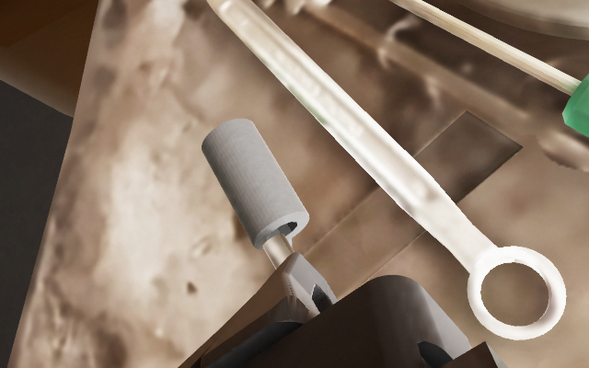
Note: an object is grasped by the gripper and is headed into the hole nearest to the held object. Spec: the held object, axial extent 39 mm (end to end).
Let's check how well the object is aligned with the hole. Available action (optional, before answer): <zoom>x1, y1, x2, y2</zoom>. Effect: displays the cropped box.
<zoom>220, 190, 320, 290</zoom>
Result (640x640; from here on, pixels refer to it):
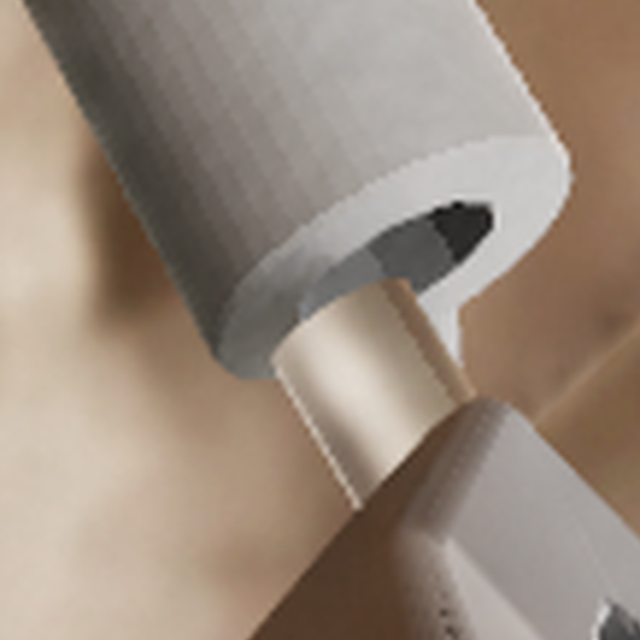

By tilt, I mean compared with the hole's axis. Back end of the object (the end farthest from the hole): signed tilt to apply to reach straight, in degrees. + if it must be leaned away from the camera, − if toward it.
-3.6°

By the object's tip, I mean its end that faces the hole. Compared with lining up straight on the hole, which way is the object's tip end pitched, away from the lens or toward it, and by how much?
Toward the lens, 3.6°

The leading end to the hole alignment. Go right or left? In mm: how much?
3.9 mm right

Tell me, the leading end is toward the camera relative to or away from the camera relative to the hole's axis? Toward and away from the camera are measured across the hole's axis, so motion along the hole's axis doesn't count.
toward

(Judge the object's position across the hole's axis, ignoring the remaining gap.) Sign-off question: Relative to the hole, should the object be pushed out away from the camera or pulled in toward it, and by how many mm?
Out away from the camera, 4.8 mm

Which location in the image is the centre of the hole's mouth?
x=397, y=267

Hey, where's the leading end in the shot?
x=339, y=323

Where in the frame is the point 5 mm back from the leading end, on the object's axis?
x=390, y=407

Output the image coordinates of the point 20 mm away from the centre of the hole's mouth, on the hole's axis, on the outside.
x=587, y=601

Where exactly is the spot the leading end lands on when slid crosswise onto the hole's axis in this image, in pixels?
x=422, y=312

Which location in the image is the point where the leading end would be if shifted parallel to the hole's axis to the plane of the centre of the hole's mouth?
x=313, y=277

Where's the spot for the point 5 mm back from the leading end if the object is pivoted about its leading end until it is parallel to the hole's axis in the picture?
x=386, y=407
